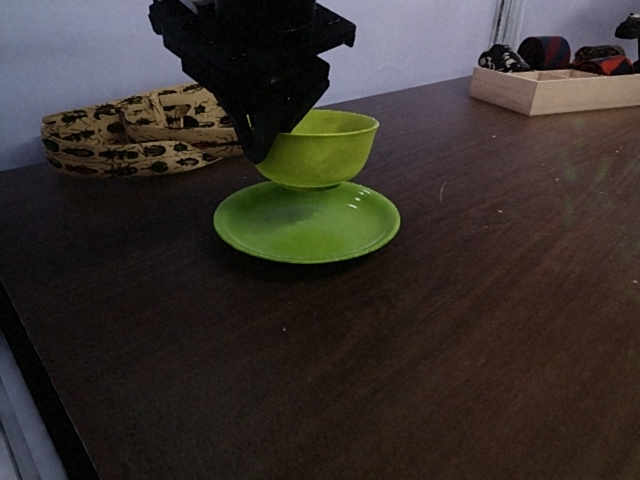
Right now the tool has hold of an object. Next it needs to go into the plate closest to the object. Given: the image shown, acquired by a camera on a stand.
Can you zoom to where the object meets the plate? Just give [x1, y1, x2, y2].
[140, 0, 490, 350]
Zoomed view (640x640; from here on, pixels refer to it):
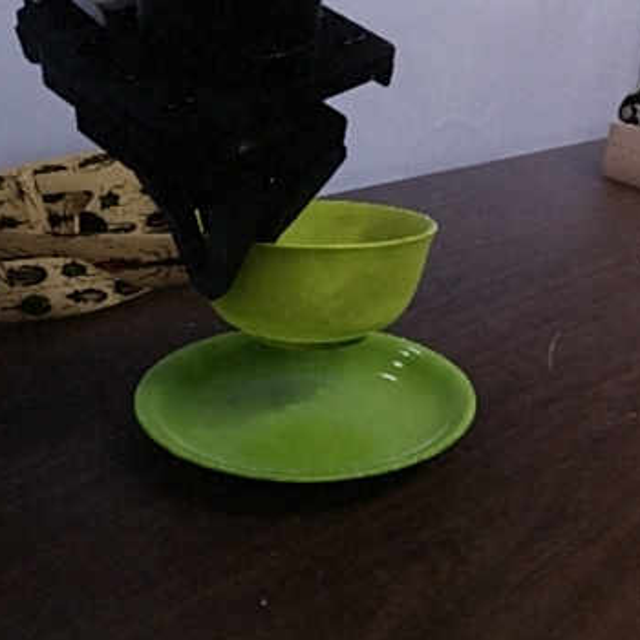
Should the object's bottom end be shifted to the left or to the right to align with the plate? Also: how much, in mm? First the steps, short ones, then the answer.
Bottom at [309, 331], plate at [305, 388]
Gap along the axis ≈ 17.6 mm
Pushed straight in, it lands at [309, 365]
Its miss has a component of 3.1 px to the right
Scale that way ≈ 2.15 px/mm
Offset = 3.1 / 2.15 = 1.4 mm
So: Left, 1.4 mm
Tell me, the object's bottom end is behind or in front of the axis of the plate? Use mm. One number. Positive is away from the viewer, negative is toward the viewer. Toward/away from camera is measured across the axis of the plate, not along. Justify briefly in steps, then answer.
Bottom at [309, 331], plate at [305, 388]
Gap along the axis ≈ 17.6 mm
Pushed straight in, it lands at [309, 365]
Its miss has a component of 22.6 px away from the viewer
Scale that way ≈ 0.93 px/mm
Offset = 22.6 / 0.93 = 24.3 mm
So: +24.3
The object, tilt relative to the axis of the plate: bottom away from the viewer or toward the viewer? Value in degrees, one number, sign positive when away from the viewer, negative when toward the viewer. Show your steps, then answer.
If it were straight, the object would be seen about 68° from end-on
It's seen about 73° from end-on
Its back end leans 73 - 68 = 5° away from the viewer, so its bottom points toward the viewer
So: -5
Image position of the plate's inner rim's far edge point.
[306, 327]
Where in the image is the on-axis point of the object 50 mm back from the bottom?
[310, 221]
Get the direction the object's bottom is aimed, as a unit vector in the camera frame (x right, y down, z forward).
[-0.02, 0.91, 0.42]
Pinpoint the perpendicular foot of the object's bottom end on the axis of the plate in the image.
[305, 352]
